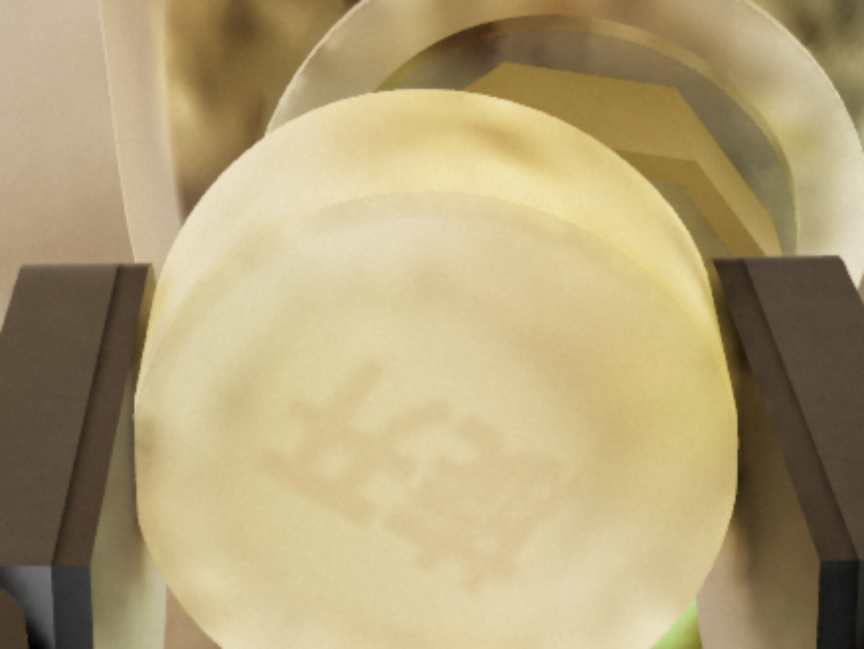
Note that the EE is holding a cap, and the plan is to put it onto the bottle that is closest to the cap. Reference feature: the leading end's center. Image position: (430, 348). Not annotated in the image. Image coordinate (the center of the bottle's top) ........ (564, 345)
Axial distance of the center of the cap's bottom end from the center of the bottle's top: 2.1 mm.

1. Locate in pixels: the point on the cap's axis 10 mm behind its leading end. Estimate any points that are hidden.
(441, 426)
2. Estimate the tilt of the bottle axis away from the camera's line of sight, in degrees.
27°
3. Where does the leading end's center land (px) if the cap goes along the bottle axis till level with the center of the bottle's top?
(429, 331)
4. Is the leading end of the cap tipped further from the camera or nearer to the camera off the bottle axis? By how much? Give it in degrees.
Further, 4°
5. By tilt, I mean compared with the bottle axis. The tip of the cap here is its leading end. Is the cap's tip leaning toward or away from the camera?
It's leaning away from the camera.
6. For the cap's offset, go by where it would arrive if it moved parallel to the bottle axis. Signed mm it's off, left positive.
7 mm
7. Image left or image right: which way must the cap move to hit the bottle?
Image right
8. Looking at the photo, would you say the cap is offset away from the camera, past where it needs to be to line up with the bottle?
No
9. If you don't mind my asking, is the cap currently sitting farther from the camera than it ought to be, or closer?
closer
